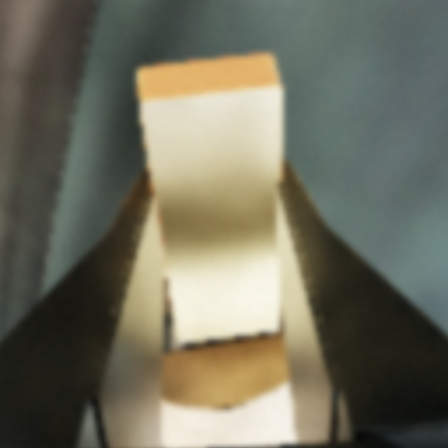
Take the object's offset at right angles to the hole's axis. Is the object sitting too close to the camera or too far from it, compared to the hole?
Too close
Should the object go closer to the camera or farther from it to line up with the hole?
Farther
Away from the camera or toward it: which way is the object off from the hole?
toward
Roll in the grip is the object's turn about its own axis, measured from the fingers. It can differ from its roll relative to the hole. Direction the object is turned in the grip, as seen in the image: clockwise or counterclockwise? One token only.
counterclockwise
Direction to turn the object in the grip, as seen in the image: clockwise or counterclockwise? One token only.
clockwise
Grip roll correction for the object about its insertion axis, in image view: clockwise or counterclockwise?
clockwise
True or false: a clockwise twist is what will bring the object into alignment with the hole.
True
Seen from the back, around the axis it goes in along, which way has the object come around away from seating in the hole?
Counterclockwise
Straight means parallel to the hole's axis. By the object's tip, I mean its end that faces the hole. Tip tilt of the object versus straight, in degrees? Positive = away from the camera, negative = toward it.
+12°
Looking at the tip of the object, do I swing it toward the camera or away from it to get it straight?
Toward
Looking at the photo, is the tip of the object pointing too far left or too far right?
It's pointing too far left.
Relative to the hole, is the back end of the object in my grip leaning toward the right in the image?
Yes
